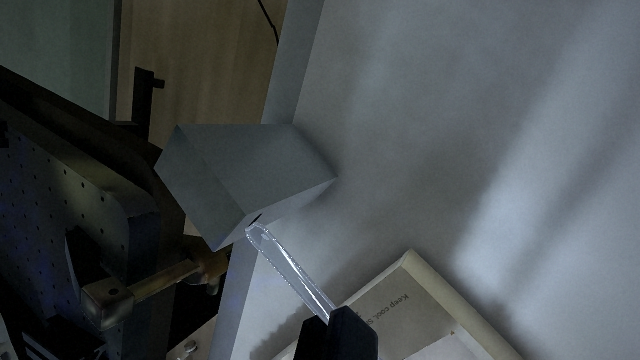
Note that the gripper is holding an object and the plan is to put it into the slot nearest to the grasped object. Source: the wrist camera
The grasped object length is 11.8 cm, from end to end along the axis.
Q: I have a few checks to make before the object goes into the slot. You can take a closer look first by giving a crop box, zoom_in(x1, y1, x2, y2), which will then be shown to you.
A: zoom_in(200, 180, 330, 310)
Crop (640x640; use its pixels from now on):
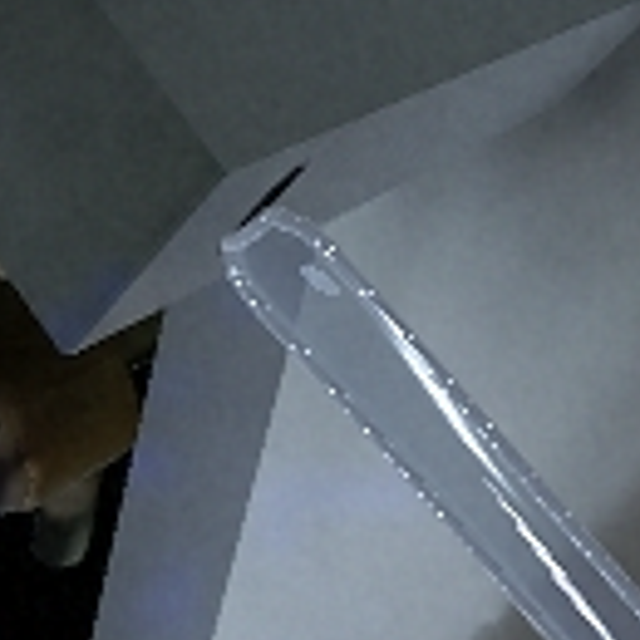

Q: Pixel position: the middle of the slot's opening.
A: (261, 208)

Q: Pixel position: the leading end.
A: (242, 225)

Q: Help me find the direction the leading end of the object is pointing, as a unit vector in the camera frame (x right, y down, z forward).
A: [-0.62, -0.77, -0.16]

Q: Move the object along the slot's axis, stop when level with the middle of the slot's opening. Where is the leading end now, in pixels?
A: (231, 210)

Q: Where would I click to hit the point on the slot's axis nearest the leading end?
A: (271, 222)

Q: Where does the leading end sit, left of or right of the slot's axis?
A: Left

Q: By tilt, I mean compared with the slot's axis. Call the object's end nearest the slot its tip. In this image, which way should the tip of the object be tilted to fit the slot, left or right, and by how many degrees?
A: Right, 4 degrees

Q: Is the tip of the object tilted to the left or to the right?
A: The tip is tilted to the left.

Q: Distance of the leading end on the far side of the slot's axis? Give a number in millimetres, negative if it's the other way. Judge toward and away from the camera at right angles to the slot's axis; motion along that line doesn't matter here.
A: -6

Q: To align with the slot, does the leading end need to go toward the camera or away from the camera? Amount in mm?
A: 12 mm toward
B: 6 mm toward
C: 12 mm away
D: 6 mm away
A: D

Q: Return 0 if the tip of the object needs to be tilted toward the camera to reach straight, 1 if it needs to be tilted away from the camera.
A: 1

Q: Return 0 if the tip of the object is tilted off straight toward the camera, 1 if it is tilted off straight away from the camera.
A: 0

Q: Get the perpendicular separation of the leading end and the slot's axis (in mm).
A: 6 mm
